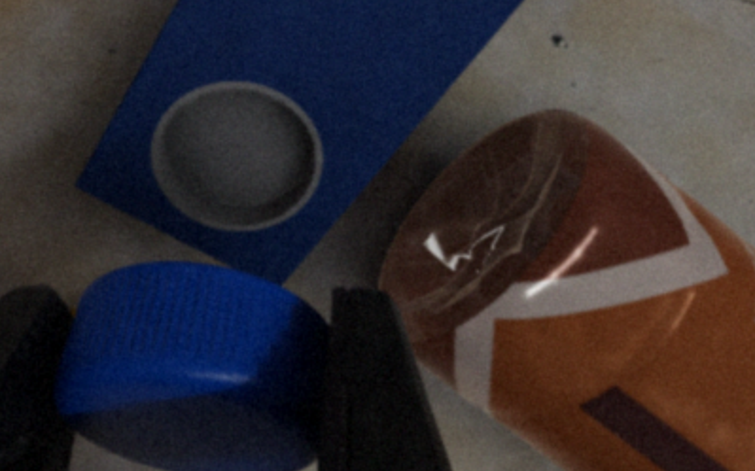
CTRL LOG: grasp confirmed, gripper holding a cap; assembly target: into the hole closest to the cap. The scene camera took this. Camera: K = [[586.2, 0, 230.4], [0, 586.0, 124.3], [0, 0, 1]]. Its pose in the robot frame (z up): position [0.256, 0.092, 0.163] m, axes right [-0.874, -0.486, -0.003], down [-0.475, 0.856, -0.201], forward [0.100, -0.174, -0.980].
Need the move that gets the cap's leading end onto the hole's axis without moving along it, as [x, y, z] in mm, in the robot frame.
[-2.3, 2.8, -2.7]

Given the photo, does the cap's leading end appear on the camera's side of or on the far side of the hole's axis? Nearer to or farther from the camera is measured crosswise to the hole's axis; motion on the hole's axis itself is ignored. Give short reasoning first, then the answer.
Leading end at [204, 334], hole at [236, 161]
Gap along the axis ≈ 48.0 mm
Pushed straight in, it lands at [232, 140]
Its miss has a component of 20.0 px towards the camera
Scale that way ≈ 4.59 px/mm
Offset = 20.0 / 4.59 = 4.4 mm
Answer: camera's side

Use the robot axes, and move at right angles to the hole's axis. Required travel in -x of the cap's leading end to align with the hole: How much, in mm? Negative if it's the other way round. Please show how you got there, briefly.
Move right ≈ 1.1 mm, along [-0.93, -0.37, -0.02]
Move away from the camera ≈ 4.4 mm, along [-0.28, 0.74, -0.62]
x: 1.1 × -0.93 + 4.4 × -0.28 = -2.3 mm
Answer: +2.3

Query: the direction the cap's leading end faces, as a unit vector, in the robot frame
[0.27, -0.78, -0.57]

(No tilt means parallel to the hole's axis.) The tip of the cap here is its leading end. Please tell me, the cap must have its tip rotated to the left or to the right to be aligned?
To the left.

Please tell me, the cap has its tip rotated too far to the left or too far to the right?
Too far to the right.

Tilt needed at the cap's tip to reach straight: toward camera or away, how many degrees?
Away, 17°

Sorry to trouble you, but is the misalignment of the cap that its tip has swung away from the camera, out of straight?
No
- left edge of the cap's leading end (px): [79, 312]
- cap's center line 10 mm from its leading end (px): [188, 424]
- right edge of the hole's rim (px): [314, 171]
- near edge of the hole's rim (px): [245, 89]
